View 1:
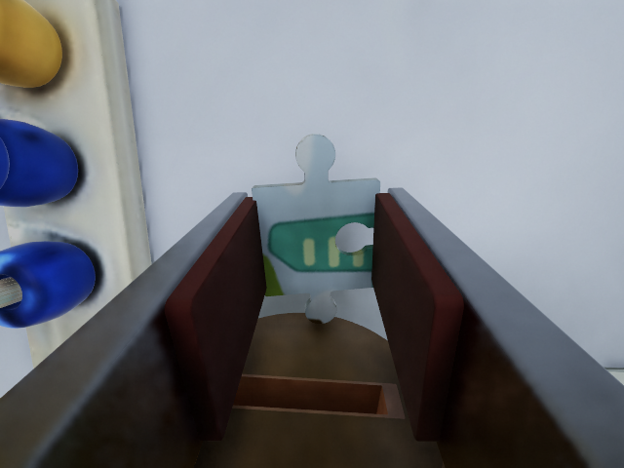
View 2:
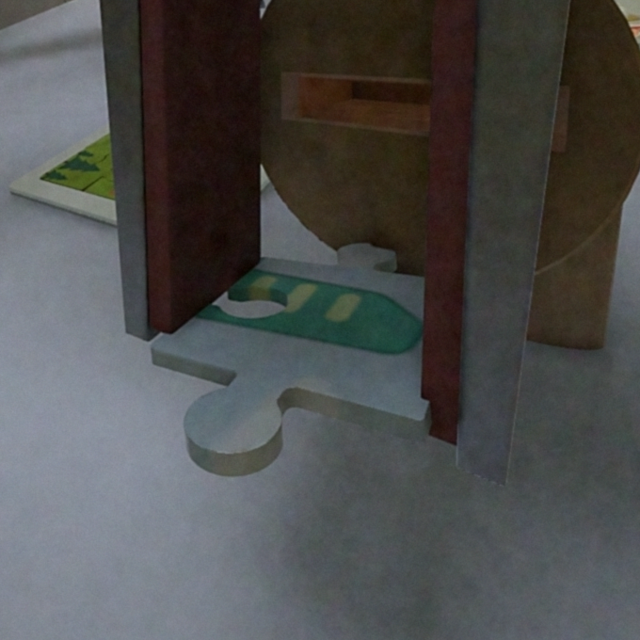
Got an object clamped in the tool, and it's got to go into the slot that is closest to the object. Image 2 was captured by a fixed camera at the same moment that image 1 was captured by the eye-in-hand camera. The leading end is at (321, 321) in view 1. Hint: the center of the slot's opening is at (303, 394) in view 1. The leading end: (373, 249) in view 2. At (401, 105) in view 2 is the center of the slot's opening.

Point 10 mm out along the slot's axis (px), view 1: (305, 356)
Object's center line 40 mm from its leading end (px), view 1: (316, 176)
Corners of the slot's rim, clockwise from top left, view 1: (227, 375), (382, 385), (388, 415), (217, 404)
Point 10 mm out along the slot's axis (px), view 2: (377, 116)
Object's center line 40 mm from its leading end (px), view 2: (258, 395)
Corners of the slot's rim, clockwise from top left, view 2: (298, 76), (538, 89), (535, 143), (298, 117)
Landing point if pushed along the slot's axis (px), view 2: (374, 248)
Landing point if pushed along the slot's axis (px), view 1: (321, 322)
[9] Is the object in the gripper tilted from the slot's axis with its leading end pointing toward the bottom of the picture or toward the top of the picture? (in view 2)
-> Down
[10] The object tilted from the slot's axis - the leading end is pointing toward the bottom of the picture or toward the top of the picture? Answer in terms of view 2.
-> Down
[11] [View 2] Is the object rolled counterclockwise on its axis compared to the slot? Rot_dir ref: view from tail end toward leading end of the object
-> Yes
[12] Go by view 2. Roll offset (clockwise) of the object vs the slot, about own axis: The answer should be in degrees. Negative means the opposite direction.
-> -7
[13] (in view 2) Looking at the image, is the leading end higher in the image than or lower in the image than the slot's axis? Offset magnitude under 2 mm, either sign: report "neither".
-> Lower
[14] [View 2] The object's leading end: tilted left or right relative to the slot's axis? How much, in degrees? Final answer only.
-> Left, 5 degrees
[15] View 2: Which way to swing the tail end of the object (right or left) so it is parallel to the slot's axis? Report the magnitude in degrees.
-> Left, 5 degrees
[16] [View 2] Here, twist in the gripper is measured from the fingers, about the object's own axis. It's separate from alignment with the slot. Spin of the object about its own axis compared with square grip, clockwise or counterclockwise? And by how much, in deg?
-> Counterclockwise, 7 degrees
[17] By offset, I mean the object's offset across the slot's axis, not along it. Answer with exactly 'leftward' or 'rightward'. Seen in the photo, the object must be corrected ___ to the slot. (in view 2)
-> rightward
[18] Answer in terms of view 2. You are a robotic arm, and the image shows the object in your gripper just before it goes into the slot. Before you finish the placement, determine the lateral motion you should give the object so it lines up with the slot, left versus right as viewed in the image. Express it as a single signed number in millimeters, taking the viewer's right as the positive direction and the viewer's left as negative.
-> +2.7 mm
